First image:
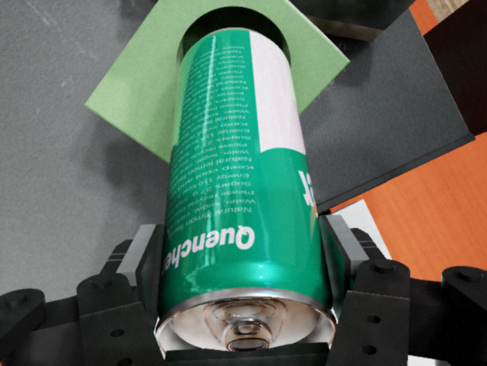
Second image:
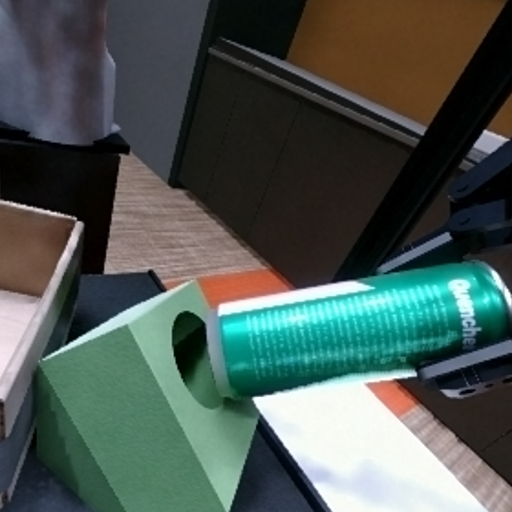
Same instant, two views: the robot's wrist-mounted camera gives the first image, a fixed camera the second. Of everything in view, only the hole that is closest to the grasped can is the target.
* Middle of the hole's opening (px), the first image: [233, 67]
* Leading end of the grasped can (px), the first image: [234, 71]
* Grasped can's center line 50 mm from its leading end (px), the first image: [237, 143]
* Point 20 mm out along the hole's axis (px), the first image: [234, 78]
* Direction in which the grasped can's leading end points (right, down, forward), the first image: [-0.04, -0.74, 0.67]
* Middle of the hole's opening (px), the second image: [201, 358]
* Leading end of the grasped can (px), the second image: [214, 353]
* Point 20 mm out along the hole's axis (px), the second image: [233, 347]
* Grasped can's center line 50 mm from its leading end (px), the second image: [307, 339]
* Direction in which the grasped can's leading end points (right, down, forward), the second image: [-0.97, 0.16, 0.16]
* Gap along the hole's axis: 0.0085 m
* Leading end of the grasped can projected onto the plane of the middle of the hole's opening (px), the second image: [201, 358]
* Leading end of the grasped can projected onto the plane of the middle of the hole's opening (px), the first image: [234, 66]
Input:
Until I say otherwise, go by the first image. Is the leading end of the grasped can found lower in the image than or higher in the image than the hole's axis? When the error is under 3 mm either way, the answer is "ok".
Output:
ok
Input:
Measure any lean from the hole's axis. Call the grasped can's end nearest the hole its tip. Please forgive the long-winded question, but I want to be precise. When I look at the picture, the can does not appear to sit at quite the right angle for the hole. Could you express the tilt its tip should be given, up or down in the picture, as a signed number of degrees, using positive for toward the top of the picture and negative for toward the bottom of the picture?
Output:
-19°
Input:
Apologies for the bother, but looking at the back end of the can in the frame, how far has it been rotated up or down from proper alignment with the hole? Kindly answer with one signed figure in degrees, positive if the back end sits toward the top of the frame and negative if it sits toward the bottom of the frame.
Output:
-19°
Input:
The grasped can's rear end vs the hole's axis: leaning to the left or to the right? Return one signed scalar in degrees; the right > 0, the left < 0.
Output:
0
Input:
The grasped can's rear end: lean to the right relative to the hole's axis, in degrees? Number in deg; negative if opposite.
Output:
0
